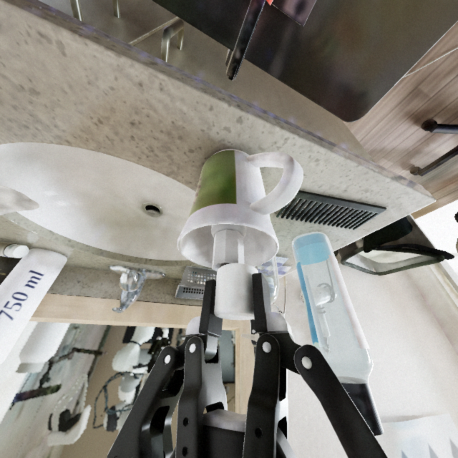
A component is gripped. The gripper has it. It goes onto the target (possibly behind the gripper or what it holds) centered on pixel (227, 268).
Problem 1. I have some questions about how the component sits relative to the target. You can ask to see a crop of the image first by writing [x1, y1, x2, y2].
[190, 230, 300, 340]
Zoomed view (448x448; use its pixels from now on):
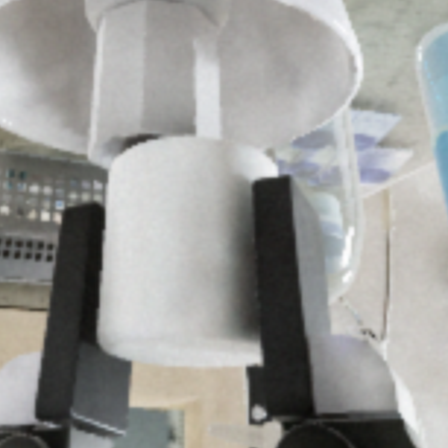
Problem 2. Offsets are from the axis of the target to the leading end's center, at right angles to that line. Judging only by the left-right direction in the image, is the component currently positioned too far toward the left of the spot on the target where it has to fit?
No
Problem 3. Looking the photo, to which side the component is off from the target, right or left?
Right
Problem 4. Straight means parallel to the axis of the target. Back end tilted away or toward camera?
toward
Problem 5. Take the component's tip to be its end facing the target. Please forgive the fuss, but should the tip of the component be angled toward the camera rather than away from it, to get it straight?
Yes
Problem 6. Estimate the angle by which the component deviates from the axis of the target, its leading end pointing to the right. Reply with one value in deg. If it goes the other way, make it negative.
1.0
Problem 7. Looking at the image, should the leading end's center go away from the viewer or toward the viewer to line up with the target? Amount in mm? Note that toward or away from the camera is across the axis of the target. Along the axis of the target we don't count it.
4.5 mm away
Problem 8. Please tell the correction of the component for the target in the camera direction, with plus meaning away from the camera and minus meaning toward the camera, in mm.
+4.5 mm
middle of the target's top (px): (153, 156)
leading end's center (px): (193, 168)
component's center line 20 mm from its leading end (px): (192, 269)
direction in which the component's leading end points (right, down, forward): [0.04, -0.80, 0.60]
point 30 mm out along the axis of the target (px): (150, 307)
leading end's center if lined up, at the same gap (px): (153, 175)
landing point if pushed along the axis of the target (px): (193, 149)
